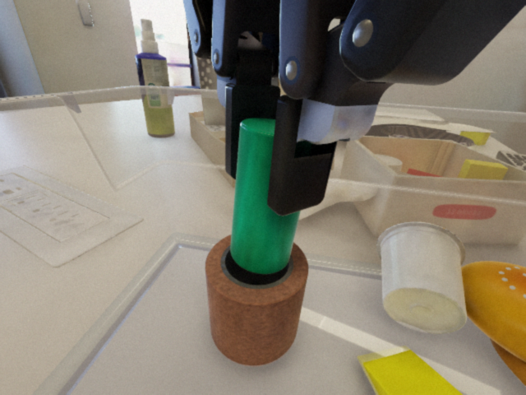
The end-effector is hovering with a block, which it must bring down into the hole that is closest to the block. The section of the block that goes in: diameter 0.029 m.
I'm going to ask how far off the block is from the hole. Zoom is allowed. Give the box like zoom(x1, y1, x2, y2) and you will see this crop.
zoom(190, 190, 330, 330)
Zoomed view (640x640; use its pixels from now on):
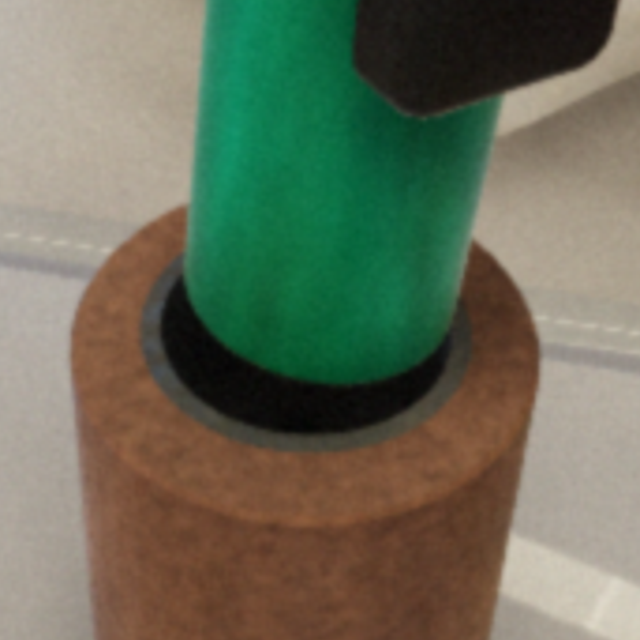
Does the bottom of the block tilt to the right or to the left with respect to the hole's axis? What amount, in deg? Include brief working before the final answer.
Bottom at (318, 286)
20 mm back along its center line: (346, 126)
If it were straight, that would be at (327, 127)
The difference has a component of 18.9 px to the right
At about 10.31 px/mm, that's 18.9 / 10.31 = 1.8 mm
Its top leans asin(1.8 / 20) = 5° that way, so its bottom points to the left
Final answer: Left, 5°
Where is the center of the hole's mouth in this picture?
(307, 319)
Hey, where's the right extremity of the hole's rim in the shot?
(452, 327)
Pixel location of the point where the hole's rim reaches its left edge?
(161, 311)
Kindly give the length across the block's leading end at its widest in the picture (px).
273 px
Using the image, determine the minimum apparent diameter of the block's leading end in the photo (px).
182 px
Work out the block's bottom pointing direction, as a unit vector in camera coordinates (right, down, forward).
[-0.14, 0.88, 0.46]
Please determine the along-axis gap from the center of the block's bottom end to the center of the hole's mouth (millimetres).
2.9 mm
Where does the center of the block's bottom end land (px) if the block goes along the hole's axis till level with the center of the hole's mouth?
(317, 308)
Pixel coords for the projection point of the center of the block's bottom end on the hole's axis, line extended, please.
(308, 297)
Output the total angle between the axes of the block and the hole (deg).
5°
